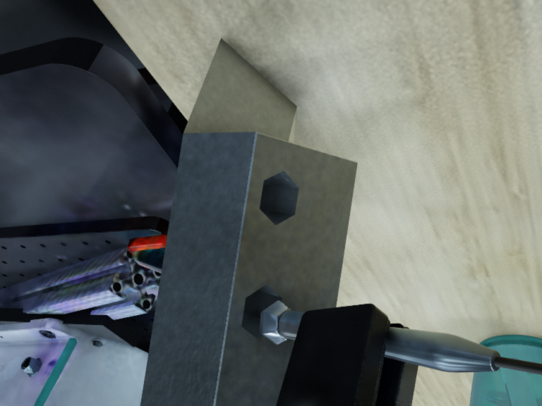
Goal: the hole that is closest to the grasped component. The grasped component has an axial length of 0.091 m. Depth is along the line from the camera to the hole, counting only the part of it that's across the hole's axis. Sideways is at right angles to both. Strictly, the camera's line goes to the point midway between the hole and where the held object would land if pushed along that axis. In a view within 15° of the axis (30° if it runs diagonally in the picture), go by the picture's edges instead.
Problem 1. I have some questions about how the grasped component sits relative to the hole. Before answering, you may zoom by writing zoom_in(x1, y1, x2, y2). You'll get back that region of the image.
zoom_in(190, 230, 330, 370)
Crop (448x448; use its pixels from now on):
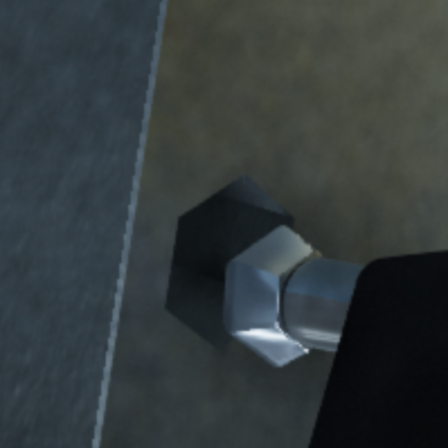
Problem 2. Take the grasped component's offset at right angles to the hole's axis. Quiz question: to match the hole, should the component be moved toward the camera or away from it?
Away from it
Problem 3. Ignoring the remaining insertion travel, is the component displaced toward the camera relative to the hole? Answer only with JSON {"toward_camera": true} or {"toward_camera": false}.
{"toward_camera": true}
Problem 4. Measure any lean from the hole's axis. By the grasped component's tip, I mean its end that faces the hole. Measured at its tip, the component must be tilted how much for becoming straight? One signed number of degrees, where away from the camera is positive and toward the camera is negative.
-8°
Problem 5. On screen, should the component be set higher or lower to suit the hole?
higher
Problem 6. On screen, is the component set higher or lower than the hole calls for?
lower
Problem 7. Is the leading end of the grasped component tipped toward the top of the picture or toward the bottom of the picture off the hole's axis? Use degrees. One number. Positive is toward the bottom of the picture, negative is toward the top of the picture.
6
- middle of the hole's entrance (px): (231, 261)
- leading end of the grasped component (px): (258, 292)
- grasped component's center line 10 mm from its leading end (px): (331, 305)
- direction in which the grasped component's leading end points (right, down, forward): [-0.62, 0.06, 0.78]
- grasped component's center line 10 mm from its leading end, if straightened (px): (338, 321)
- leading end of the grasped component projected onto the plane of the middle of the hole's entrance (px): (209, 274)
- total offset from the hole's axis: 2.9 mm
